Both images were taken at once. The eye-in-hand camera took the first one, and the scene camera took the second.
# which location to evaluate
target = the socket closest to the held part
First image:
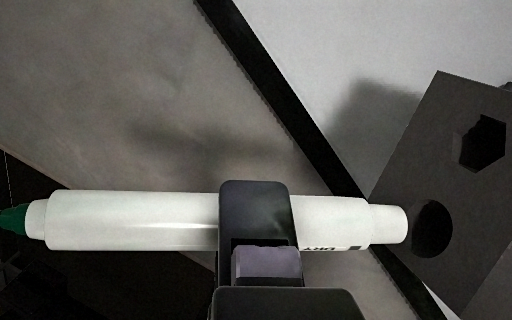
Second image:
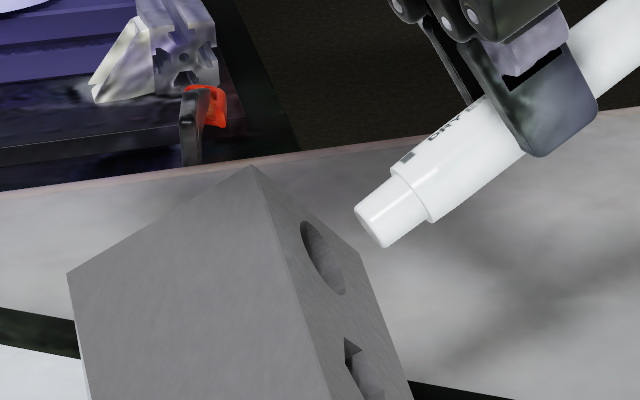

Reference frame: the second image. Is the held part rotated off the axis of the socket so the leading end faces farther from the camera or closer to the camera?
Closer

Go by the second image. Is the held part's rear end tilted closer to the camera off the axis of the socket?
No

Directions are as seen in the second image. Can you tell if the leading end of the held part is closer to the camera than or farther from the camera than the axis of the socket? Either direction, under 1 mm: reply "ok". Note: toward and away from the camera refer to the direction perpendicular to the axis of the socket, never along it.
ok

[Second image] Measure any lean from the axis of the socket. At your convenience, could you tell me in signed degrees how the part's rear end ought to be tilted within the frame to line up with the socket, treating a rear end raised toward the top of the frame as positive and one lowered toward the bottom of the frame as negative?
-8°
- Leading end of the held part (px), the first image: x=399, y=224
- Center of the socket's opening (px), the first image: x=425, y=228
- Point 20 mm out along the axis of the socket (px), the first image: x=386, y=219
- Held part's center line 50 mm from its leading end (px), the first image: x=260, y=222
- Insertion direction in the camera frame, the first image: [0.87, 0.24, 0.43]
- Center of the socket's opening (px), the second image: x=323, y=257
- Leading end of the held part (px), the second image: x=367, y=229
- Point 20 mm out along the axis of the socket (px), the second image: x=389, y=220
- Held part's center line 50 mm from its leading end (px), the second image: x=520, y=111
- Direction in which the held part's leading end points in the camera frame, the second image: [-0.79, 0.60, -0.09]
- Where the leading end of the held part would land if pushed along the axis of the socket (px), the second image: x=321, y=255
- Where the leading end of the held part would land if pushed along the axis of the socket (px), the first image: x=425, y=230
